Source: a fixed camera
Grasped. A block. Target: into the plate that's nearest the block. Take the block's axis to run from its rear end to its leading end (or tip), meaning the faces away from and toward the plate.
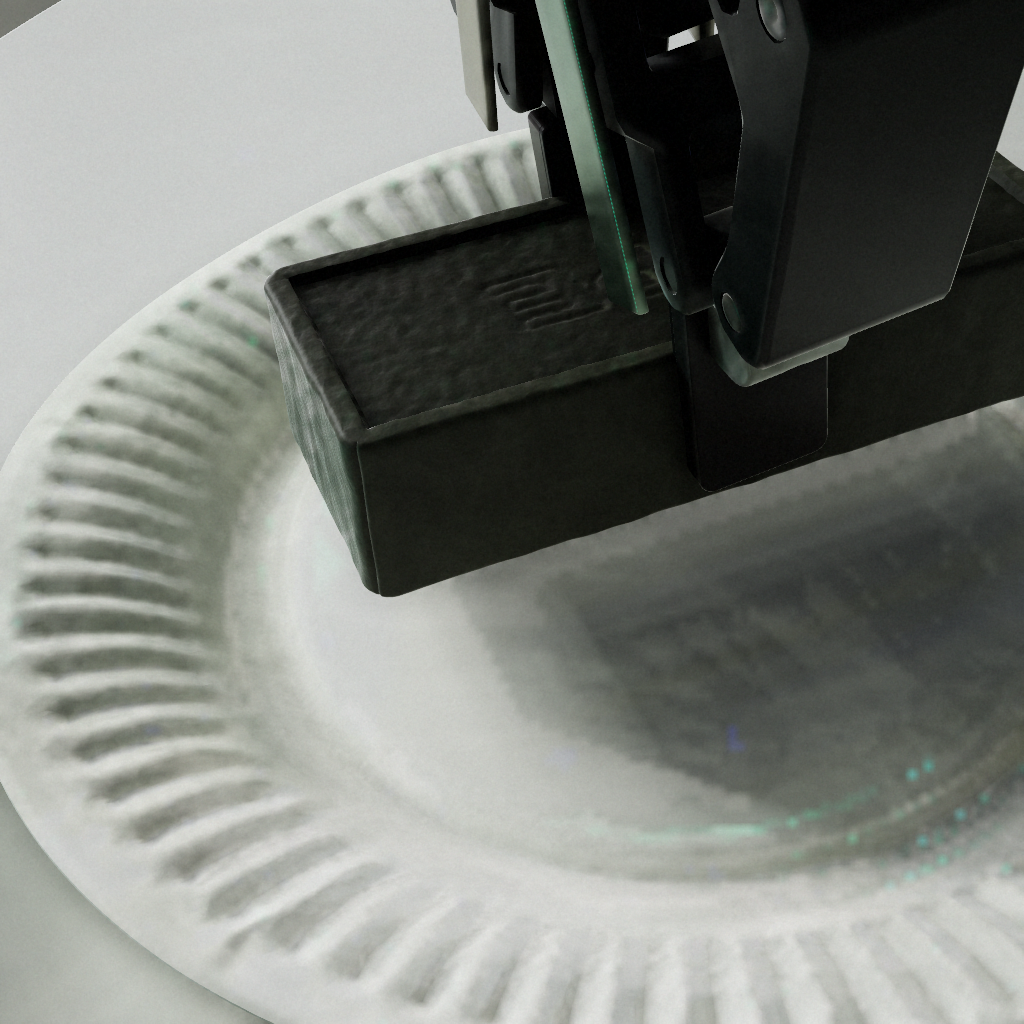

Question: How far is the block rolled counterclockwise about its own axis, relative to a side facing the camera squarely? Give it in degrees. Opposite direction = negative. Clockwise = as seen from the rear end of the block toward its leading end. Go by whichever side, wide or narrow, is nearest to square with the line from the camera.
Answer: 27.5
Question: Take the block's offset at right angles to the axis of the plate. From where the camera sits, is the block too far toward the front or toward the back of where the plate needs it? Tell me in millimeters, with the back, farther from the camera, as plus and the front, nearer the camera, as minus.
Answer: +9.7 mm
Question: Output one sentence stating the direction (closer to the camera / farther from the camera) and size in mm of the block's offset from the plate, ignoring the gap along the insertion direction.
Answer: The block is 9.7 mm farther from the camera.
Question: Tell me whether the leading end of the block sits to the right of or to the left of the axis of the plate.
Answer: Right
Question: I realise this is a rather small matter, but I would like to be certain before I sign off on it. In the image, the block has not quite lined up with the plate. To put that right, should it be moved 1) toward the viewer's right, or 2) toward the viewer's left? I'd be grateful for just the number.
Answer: 2
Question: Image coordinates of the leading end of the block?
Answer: [673, 403]
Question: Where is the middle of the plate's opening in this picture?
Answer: [649, 467]
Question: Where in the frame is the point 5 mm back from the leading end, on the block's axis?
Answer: [673, 380]
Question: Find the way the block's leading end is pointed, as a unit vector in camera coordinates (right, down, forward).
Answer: [0.05, 0.73, 0.69]
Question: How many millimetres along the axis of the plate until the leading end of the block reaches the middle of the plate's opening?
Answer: 6.2 mm
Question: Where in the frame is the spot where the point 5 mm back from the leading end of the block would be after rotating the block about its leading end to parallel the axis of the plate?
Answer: [674, 380]
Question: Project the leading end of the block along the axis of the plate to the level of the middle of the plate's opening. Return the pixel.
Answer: [672, 430]
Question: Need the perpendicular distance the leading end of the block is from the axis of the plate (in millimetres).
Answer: 10.5
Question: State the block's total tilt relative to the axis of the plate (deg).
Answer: 0.1
